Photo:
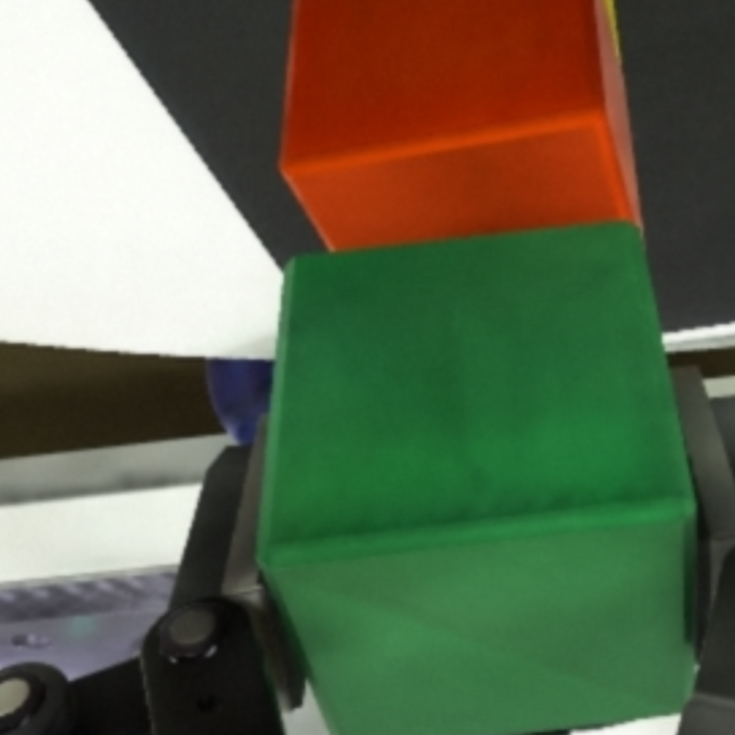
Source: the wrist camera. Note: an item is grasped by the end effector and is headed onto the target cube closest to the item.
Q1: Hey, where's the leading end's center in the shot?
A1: [481, 347]
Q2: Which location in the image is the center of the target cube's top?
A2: [478, 236]
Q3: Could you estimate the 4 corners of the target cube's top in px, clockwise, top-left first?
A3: [279, 172], [602, 117], [646, 290], [378, 333]
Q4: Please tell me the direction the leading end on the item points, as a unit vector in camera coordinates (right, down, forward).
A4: [-0.10, -0.66, 0.74]
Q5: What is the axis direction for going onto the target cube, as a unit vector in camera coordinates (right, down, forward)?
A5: [-0.08, -0.81, 0.59]
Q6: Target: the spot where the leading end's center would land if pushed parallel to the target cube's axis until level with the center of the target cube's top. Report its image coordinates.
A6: [478, 238]
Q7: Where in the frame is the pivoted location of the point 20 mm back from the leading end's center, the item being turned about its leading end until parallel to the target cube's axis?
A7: [485, 468]
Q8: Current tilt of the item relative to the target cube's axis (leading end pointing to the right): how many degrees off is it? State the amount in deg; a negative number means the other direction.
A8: -1
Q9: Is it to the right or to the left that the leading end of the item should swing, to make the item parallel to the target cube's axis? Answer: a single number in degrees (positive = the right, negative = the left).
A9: 1
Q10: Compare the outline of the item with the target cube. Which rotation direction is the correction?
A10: Counterclockwise
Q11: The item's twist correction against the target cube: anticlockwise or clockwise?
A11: The twist correction is anticlockwise.
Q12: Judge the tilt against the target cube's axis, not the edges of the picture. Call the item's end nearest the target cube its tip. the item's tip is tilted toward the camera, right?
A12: no
